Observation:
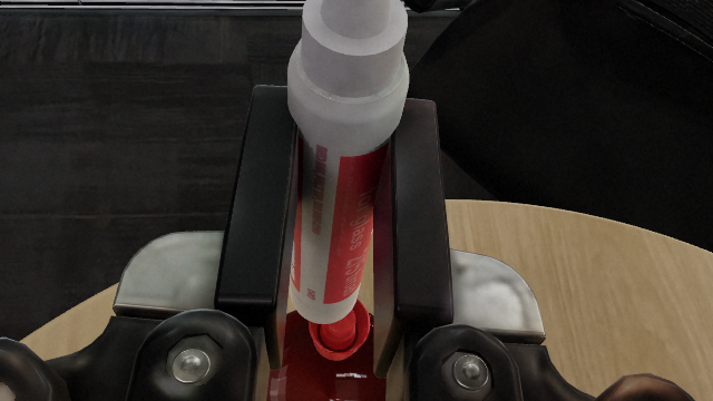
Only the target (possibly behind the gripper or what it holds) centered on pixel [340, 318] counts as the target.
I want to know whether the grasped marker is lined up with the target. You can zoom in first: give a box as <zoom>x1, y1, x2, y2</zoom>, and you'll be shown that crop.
<zoom>260, 230, 380, 350</zoom>
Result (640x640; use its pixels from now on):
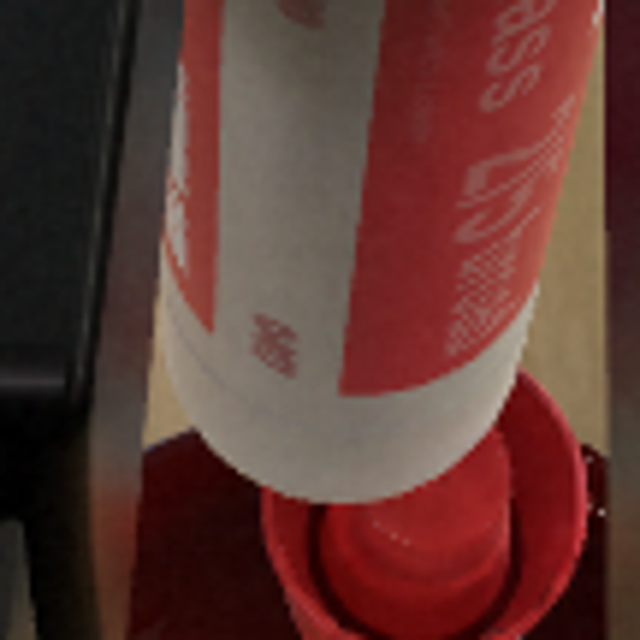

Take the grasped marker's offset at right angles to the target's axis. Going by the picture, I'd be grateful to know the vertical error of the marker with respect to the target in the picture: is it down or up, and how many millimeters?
Up, 3.1 mm

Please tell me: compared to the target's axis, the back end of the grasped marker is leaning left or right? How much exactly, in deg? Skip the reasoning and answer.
0.6 degrees right

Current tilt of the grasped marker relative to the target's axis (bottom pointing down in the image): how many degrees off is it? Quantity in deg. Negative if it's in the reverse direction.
2.8
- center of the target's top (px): (430, 473)
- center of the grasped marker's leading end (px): (341, 335)
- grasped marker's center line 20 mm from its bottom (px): (358, 187)
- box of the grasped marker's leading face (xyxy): [163, 170, 518, 509]
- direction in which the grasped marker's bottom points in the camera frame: [-0.09, 0.47, 0.88]
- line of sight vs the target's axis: 14.4 degrees

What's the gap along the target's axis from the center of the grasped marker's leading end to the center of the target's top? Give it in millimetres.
Hard to tell when looking along the axis: roughly 9 to 27 mm. A look from the side would settle it.
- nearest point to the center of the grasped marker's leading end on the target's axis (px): (446, 397)
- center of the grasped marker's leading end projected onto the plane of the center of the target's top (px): (334, 416)
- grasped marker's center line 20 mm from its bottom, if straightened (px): (353, 207)
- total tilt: 2.8 degrees
